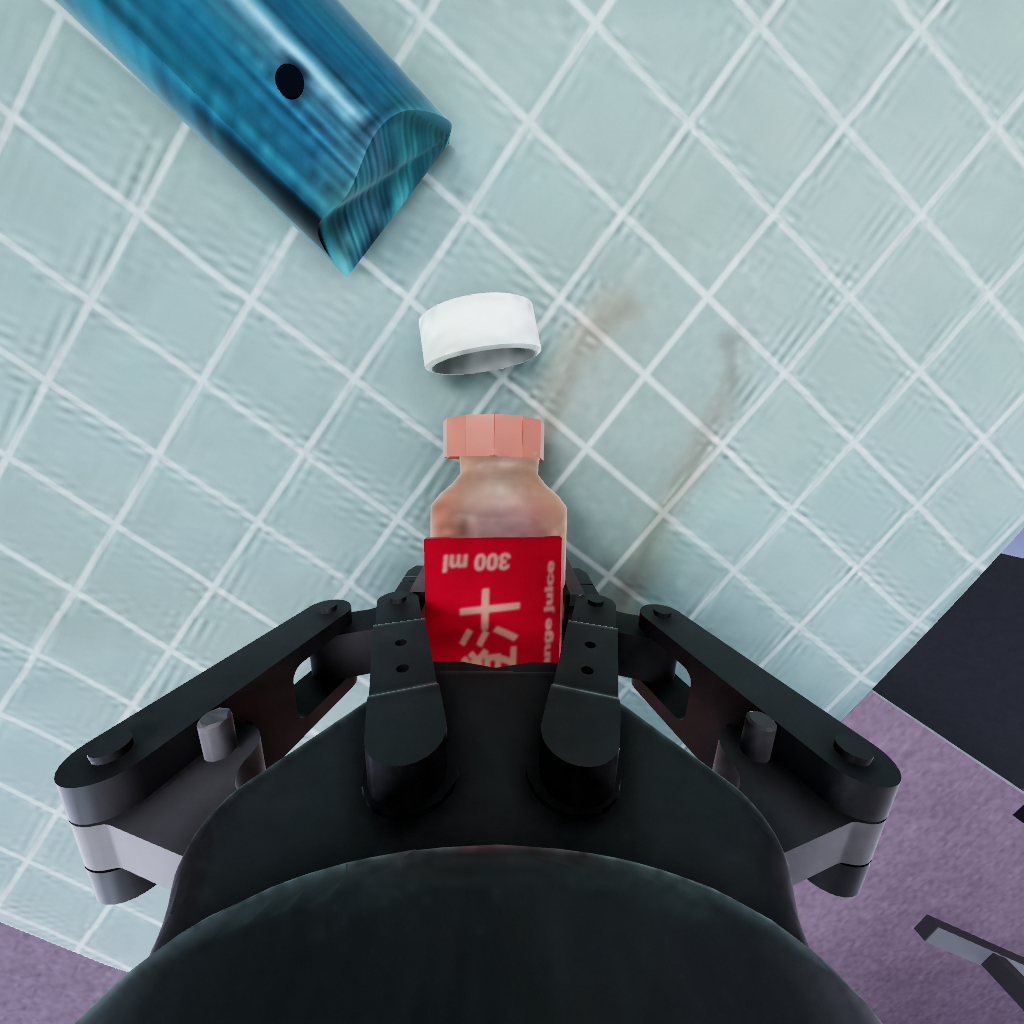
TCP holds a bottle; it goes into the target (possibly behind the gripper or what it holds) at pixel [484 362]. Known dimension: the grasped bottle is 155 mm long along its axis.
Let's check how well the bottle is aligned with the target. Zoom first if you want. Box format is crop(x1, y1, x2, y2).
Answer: crop(220, 320, 680, 780)
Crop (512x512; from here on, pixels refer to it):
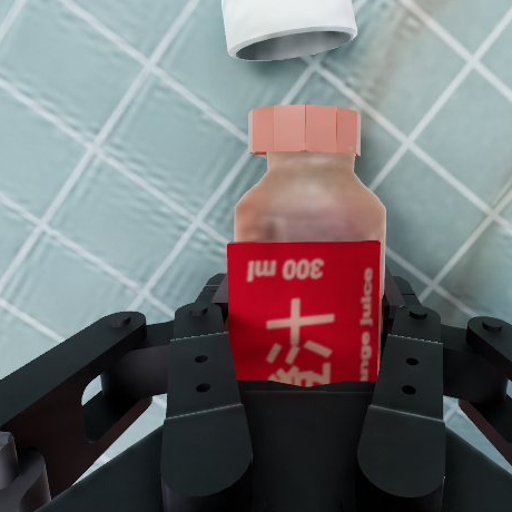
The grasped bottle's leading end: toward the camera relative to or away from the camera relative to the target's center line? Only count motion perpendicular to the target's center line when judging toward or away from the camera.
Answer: Toward
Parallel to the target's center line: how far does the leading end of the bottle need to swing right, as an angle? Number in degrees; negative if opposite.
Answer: -10
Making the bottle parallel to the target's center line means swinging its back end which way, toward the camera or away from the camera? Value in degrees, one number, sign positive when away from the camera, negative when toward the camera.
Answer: 7
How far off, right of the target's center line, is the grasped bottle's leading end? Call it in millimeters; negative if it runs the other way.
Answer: 0
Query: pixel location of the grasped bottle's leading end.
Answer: [305, 114]
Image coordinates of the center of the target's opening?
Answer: [293, 47]
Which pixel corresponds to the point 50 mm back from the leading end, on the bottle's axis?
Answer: [303, 266]
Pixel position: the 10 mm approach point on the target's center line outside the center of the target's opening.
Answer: [299, 78]
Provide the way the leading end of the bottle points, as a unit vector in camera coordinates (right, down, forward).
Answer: [0.02, -1.00, -0.09]
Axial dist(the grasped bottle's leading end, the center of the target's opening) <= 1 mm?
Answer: No
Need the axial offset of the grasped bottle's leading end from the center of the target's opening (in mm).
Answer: 22 mm
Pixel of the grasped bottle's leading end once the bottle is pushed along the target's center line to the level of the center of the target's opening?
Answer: [293, 43]
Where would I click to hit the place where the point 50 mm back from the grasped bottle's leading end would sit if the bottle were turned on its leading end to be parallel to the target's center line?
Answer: [329, 259]
